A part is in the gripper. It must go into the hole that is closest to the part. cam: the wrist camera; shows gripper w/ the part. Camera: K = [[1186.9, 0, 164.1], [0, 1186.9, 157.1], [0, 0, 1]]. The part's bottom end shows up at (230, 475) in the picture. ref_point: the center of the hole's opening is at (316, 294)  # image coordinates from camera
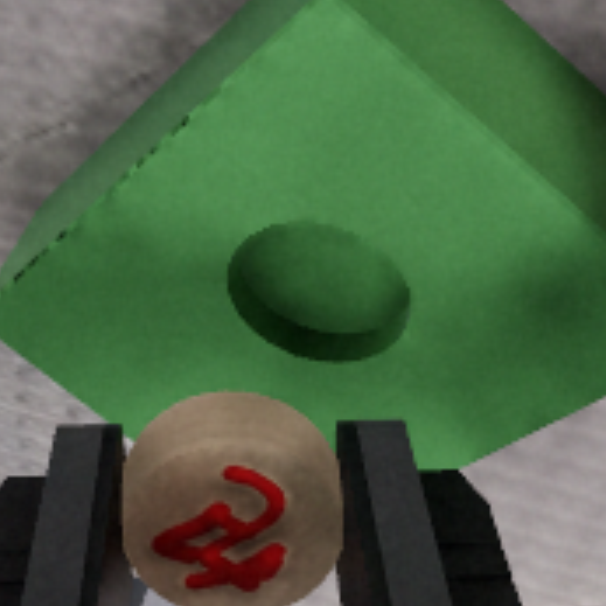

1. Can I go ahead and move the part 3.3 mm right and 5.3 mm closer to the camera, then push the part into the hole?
No. That move goes the wrong way. Swing the part's tail end 12° left and 18° farther from the camera, pivoting on its leading end. Move the part 3.3 mm right and 5.3 mm farther from the camera. Then push it straight in.
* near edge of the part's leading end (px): (250, 386)
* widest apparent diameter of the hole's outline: 188 px
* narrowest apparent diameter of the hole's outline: 134 px
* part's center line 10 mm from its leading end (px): (232, 536)
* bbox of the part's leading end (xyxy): [125, 385, 337, 560]
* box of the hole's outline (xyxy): [227, 221, 410, 362]
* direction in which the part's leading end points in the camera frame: [0.04, -0.38, 0.93]
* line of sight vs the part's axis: 37°
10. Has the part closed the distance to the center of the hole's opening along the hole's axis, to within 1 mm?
no
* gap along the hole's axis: 37.3 mm
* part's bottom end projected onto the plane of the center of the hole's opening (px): (301, 260)
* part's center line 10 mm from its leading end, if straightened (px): (206, 550)
